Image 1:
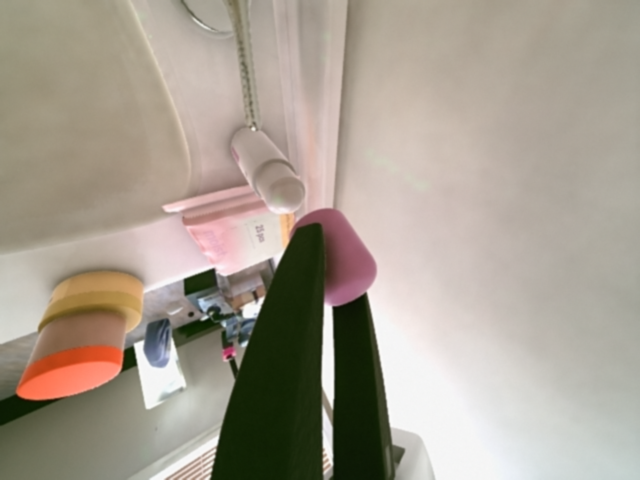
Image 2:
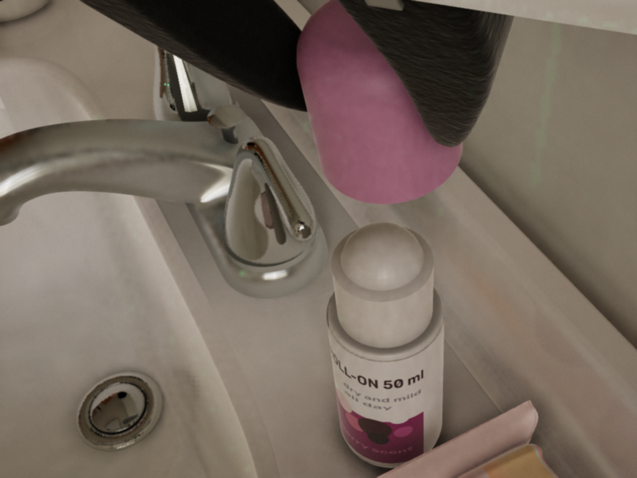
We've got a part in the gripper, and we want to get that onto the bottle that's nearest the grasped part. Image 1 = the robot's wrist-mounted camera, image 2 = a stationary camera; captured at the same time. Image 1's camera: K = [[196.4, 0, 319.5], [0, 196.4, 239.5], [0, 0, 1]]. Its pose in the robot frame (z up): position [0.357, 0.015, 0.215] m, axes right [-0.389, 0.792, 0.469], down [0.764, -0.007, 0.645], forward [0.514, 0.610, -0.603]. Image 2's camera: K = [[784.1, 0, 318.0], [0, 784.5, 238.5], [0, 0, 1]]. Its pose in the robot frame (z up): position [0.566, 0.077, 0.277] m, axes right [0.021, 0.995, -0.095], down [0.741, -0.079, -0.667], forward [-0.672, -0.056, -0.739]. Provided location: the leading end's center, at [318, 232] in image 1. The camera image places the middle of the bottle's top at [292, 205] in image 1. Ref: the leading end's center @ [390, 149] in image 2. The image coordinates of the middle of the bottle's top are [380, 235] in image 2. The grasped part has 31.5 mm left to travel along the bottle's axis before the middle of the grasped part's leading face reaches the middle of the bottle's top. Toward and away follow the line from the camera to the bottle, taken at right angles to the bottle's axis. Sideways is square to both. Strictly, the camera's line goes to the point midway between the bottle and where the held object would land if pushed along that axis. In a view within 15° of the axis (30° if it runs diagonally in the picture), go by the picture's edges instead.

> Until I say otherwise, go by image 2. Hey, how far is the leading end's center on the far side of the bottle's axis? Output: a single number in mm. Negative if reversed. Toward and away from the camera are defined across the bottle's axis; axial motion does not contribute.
+1.1
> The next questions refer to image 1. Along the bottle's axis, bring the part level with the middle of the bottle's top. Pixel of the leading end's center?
[297, 204]
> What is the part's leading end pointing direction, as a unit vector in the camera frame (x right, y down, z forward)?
[-0.37, -0.70, 0.61]
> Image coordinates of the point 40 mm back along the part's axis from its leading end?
[349, 290]
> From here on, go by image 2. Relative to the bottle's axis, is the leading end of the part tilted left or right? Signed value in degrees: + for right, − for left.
+5
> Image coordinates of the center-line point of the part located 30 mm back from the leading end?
[376, 58]
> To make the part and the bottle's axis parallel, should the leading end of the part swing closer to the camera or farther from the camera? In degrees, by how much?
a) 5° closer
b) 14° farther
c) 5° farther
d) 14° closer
a
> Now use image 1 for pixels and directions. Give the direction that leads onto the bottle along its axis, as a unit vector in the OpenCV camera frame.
[-0.47, -0.65, 0.60]
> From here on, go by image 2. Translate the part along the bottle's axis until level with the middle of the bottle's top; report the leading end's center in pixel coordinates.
[393, 231]
